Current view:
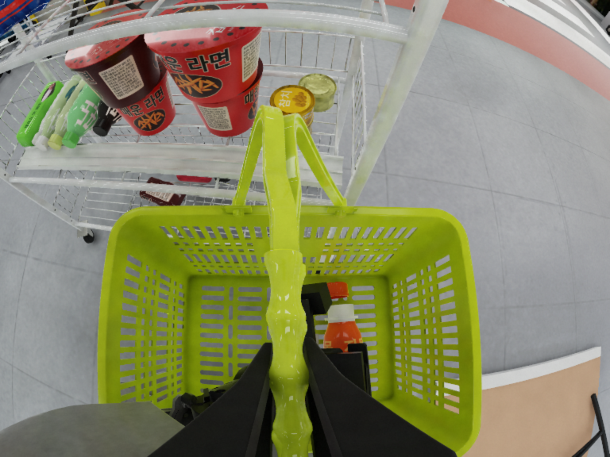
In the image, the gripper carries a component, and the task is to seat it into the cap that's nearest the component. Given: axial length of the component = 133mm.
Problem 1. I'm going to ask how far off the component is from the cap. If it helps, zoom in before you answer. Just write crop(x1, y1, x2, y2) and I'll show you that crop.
crop(280, 260, 380, 360)
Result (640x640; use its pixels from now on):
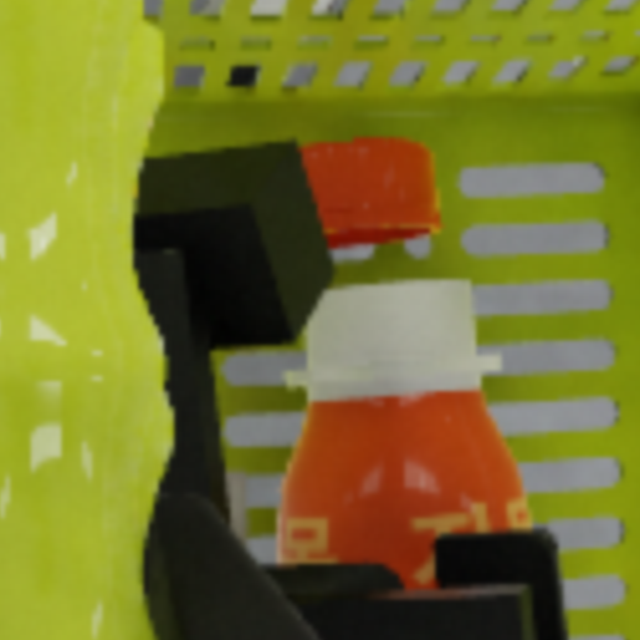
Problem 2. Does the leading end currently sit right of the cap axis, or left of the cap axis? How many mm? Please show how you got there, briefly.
Leading end at x=386, y=288, cap at x=347, y=238
Gap along the axis ≈ 11.7 mm
Pushed straight in, it lands at x=381, y=232
Its miss has a component of 35.0 px right
Scale that way ≈ 4.9 px/mm
Offset = 35.0 / 4.9 = 7.1 mm
So: 7.1 mm right
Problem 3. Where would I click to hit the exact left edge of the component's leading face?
x=302, y=295
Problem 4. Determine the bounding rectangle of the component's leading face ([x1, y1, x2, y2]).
[303, 279, 470, 297]
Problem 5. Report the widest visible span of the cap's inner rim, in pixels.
174
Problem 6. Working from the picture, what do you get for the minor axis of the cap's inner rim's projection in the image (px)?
17
